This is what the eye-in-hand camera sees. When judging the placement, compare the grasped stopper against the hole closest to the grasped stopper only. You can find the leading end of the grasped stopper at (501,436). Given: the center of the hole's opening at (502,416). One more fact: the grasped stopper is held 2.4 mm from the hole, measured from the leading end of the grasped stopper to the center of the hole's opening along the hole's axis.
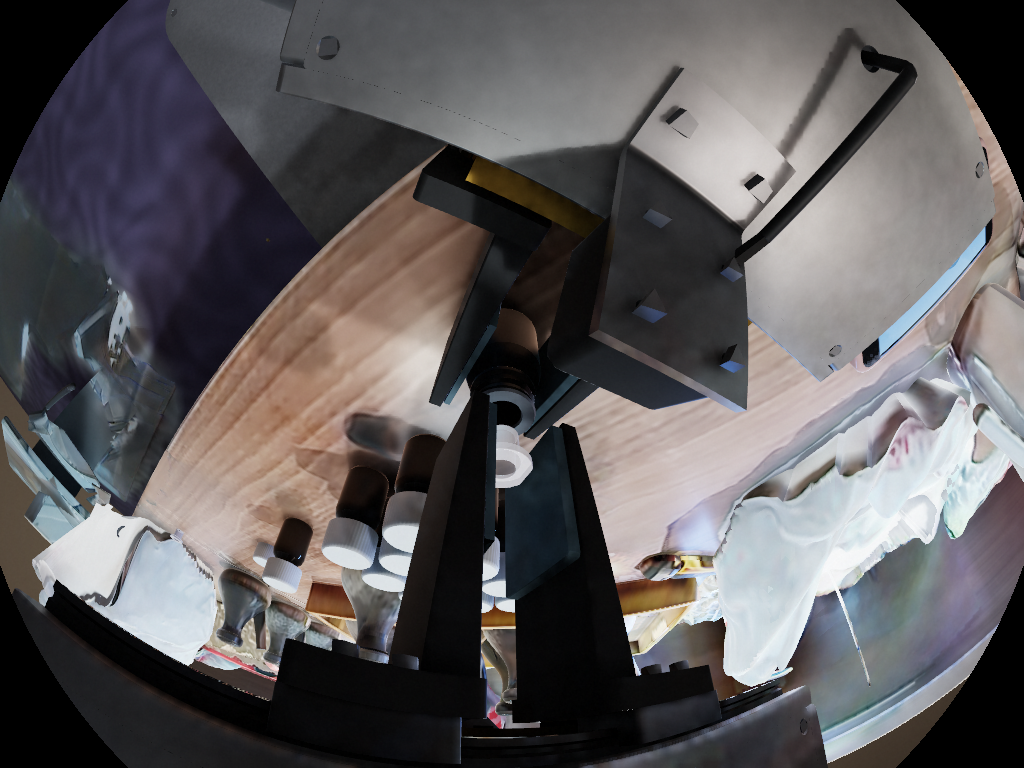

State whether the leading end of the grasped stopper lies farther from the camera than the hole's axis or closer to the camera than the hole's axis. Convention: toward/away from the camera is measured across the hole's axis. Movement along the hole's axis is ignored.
Farther
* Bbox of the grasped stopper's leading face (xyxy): [484, 424, 518, 448]
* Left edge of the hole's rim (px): (483,415)
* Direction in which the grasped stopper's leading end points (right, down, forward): [-0.01, -0.61, 0.79]
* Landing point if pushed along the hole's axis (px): (501,431)
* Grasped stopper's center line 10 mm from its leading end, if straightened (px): (500,462)
